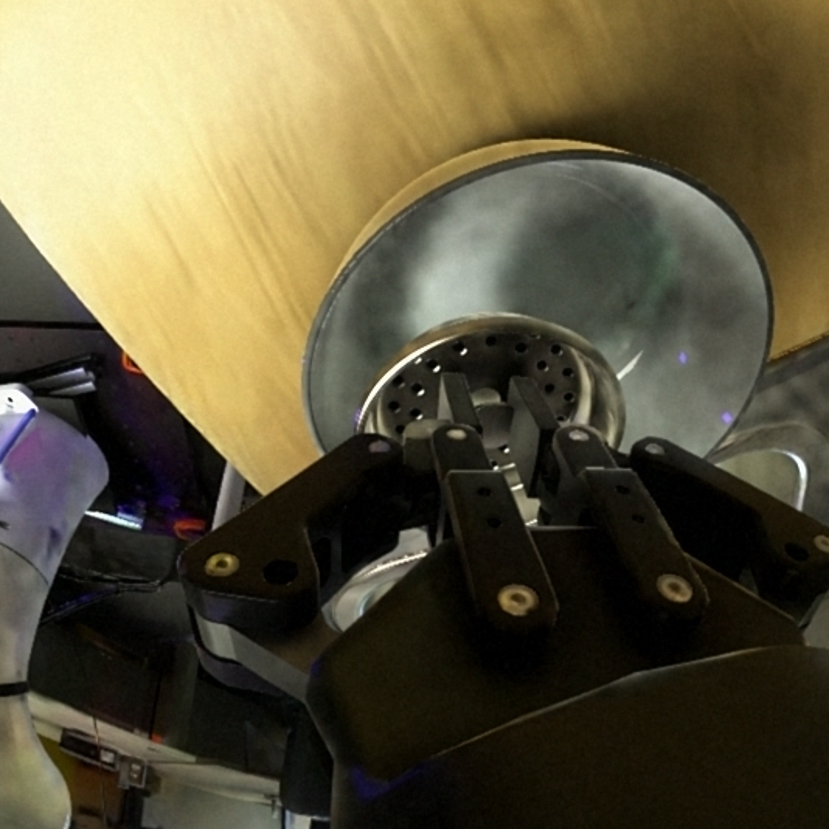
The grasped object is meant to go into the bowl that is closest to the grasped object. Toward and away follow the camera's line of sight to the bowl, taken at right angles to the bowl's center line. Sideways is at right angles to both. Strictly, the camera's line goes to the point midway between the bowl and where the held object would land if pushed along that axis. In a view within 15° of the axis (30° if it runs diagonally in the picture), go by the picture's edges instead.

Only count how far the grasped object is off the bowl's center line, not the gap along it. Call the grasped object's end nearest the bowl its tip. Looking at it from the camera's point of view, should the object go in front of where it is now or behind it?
behind
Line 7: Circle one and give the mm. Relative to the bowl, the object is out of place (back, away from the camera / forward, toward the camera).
Forward, toward the camera, 17.4 mm
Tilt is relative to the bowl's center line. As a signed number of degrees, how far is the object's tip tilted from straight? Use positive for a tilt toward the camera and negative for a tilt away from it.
-5°
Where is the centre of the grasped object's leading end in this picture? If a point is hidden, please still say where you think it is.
(482, 399)
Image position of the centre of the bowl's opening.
(559, 400)
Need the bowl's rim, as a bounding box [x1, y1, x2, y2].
[309, 161, 769, 539]
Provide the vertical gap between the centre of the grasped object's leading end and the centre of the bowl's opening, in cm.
0.65 cm
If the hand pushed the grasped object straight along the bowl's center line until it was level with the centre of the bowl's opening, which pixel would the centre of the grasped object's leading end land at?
(479, 386)
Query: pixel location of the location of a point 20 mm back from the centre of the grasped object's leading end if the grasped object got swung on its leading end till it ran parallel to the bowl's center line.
(492, 444)
